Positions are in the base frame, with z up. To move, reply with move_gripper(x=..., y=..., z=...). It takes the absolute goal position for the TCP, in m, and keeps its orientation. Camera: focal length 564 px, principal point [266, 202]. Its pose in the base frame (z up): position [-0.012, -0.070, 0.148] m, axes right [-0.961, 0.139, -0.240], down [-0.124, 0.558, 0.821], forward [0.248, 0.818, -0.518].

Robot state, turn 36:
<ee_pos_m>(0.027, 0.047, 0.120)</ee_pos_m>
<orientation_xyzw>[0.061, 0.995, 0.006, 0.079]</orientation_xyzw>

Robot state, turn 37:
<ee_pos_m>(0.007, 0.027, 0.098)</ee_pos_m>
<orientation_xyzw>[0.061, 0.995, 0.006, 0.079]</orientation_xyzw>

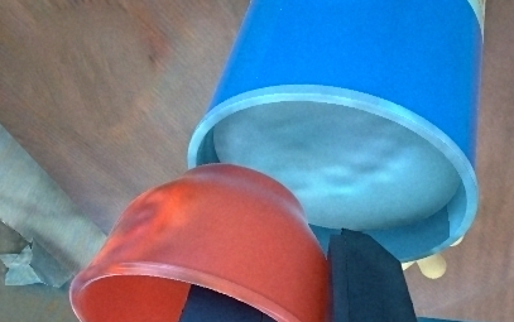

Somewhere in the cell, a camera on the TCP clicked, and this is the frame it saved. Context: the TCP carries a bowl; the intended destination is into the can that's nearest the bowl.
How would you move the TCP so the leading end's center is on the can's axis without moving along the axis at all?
move_gripper(x=-0.009, y=0.034, z=0.098)
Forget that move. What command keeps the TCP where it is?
move_gripper(x=0.007, y=0.027, z=0.098)
